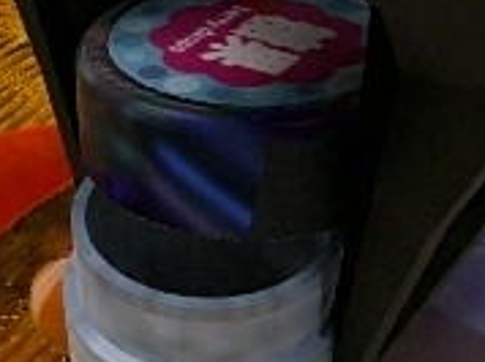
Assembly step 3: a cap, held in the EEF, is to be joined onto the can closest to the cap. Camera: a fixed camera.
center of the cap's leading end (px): (246, 146)
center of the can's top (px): (206, 211)
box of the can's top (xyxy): [71, 130, 345, 308]
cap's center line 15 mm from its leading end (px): (251, 51)
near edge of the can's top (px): (199, 310)
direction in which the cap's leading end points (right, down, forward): [0.05, 0.77, 0.63]
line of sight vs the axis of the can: 50°
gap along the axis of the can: 4.6 mm
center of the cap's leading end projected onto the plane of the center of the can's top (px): (244, 170)
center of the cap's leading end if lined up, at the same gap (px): (207, 186)
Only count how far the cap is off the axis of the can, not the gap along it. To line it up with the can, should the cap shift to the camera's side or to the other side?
the camera's side
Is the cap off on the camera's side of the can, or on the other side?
the other side
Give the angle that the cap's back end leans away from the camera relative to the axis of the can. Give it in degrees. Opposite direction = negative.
6
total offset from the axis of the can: 11.2 mm
